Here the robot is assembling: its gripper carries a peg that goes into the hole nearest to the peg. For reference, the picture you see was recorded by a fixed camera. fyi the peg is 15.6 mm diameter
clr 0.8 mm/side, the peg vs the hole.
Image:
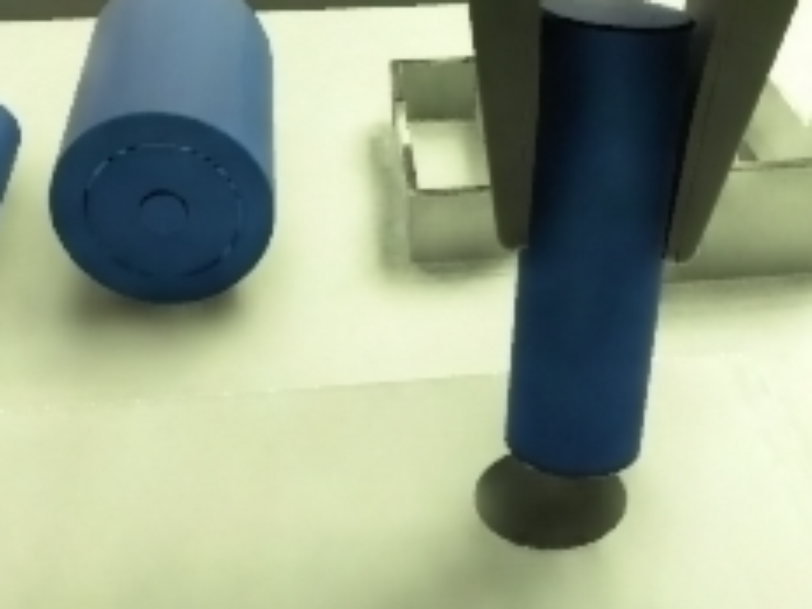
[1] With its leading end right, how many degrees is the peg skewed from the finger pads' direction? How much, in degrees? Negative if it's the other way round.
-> 0.0

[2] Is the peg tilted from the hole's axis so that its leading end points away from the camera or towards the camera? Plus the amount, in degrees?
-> Towards, 10.1°

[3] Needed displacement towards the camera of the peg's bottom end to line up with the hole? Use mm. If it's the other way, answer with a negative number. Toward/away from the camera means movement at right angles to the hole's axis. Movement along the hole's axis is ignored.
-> 4.0

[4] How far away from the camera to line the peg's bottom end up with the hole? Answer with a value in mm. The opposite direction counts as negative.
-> -4.0

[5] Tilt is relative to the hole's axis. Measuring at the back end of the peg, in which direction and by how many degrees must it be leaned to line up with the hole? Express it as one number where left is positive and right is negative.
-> +3.1°
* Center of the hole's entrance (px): (550, 495)
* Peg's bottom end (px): (572, 445)
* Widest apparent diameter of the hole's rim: 151 px
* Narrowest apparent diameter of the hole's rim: 102 px
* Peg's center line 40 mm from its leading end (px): (607, 103)
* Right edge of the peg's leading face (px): (640, 451)
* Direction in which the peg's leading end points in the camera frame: [-0.08, 0.90, 0.44]
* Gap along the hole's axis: 4.2 mm
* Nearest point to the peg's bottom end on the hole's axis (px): (551, 467)
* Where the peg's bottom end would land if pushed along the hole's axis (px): (570, 472)
